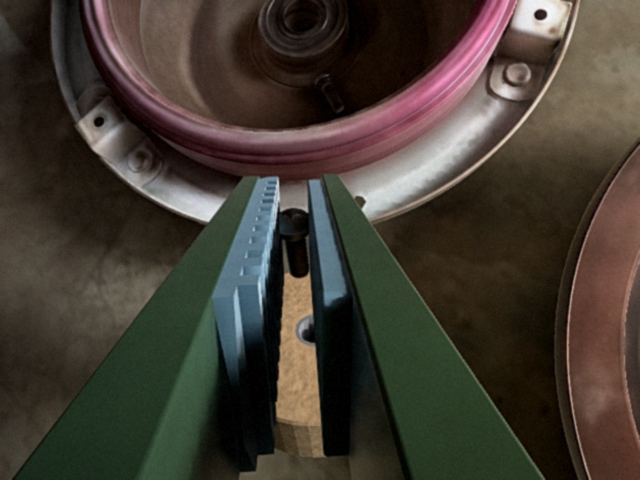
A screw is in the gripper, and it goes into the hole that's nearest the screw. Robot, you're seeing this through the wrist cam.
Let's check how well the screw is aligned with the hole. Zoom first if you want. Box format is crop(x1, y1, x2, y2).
crop(220, 190, 410, 380)
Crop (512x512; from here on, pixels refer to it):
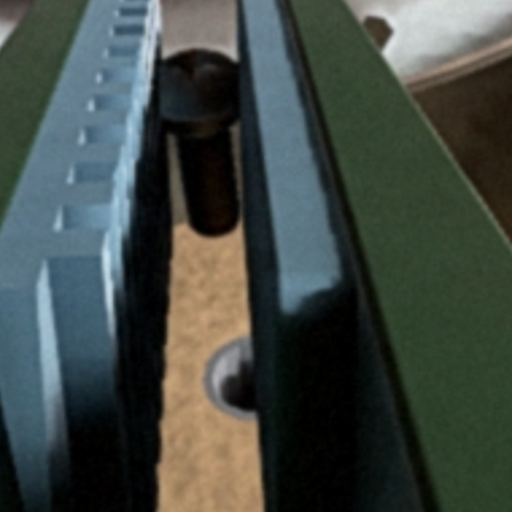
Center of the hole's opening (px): (257,375)
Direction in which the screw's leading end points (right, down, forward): [0.08, 0.80, 0.60]
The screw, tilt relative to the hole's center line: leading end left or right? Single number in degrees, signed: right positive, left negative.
1
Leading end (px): (215,221)
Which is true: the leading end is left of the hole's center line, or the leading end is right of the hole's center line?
Left
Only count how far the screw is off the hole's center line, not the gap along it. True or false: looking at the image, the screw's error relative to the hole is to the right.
False
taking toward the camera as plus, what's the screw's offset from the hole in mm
-8 mm
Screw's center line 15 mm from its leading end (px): (193,76)
